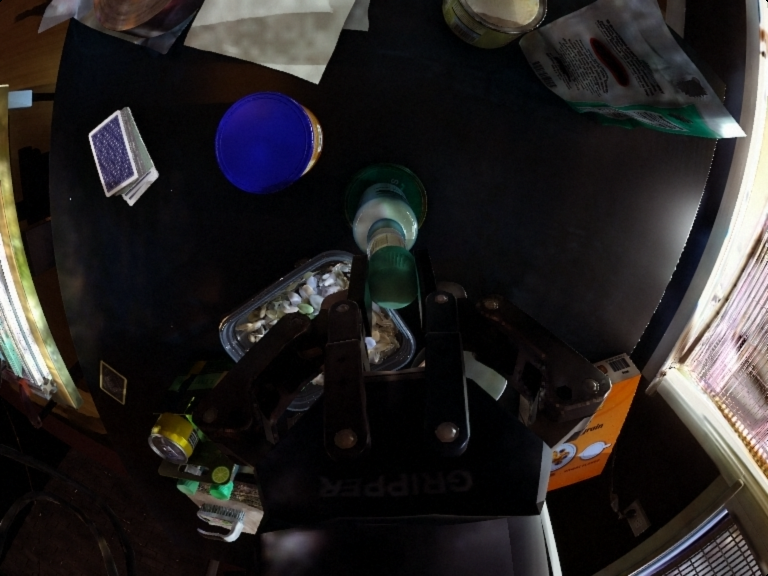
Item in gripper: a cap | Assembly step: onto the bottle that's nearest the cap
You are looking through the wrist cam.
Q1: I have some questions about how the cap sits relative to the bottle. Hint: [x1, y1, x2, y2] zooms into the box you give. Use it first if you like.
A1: [320, 210, 420, 310]
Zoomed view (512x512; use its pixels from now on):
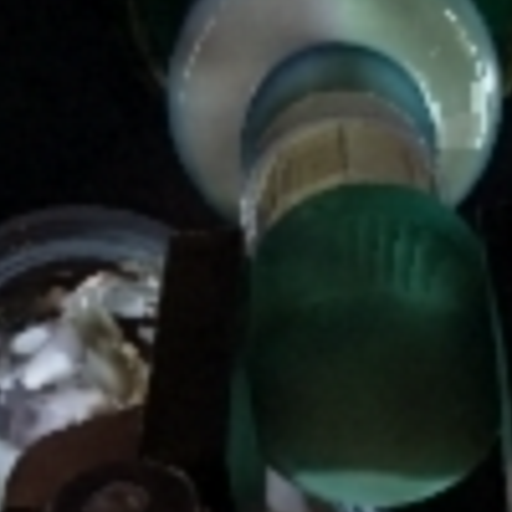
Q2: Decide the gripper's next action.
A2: Tilt the cap's rear end 10° to the near side, pivoting on its leading end. Shift the cap 1.7 mm left. Then guide it straight on.
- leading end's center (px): (369, 287)
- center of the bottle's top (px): (349, 261)
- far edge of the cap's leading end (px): (379, 387)
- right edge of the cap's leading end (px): (490, 278)
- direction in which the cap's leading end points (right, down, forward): [0.00, -0.58, 0.81]
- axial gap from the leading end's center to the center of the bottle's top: 7.4 mm
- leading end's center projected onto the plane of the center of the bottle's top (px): (366, 262)
